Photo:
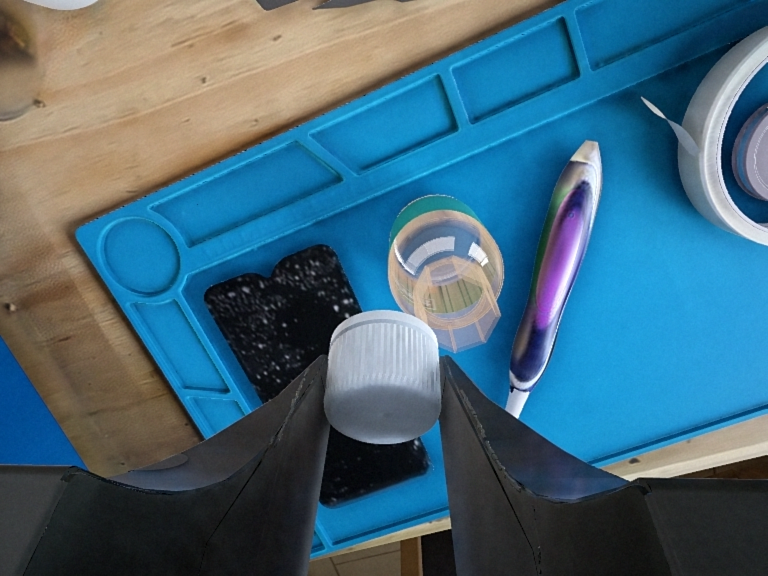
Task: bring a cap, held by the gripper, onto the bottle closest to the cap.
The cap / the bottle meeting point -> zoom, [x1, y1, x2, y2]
[200, 190, 580, 570]
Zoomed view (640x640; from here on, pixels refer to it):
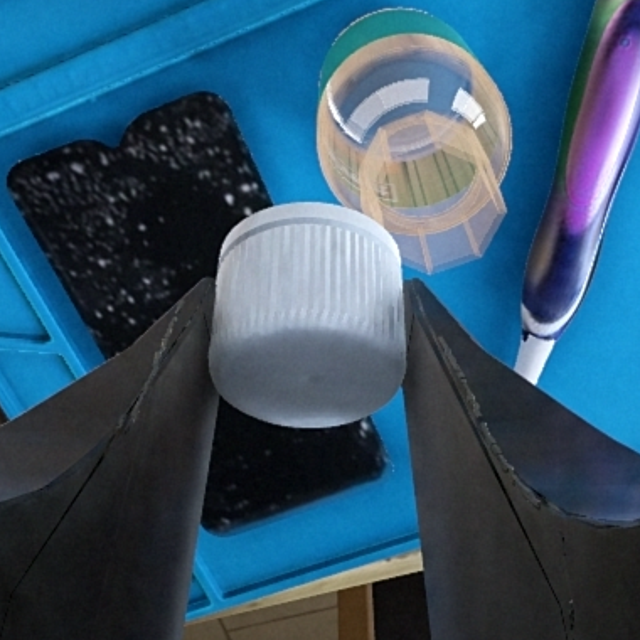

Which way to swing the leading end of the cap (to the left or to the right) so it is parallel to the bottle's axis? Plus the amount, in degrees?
Left, 3 deg

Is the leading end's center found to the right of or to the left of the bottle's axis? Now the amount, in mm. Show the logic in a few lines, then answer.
Leading end at x=309, y=264, bottle at x=434, y=209
Gap along the axis ≈ 9.8 mm
Pushed straight on, it lands at x=311, y=240
Its miss has a component of 125.6 px to the left
Scale that way ≈ 5.39 px/mm
Offset = 125.6 / 5.39 = 23.3 mm
Answer: Left, 23.3 mm

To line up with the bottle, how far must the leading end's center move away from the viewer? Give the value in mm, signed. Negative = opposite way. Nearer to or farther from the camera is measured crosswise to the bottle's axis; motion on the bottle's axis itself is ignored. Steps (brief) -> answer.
Leading end at x=309, y=264, bottle at x=434, y=209
Gap along the axis ≈ 9.8 mm
Pushed straight on, it lands at x=311, y=240
Its miss has a component of 17.8 px away from the viewer
Scale that way ≈ 4.94 px/mm
Offset = 17.8 / 4.94 = 3.6 mm
Answer: -3.6

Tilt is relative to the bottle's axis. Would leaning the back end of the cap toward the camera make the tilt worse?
No
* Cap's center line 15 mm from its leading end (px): x=307, y=335
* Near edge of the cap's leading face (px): x=295, y=202
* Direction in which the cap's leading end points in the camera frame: [0.02, -0.69, 0.72]
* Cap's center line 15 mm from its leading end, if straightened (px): x=307, y=306
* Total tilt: 24 deg
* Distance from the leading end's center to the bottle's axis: 23.6 mm
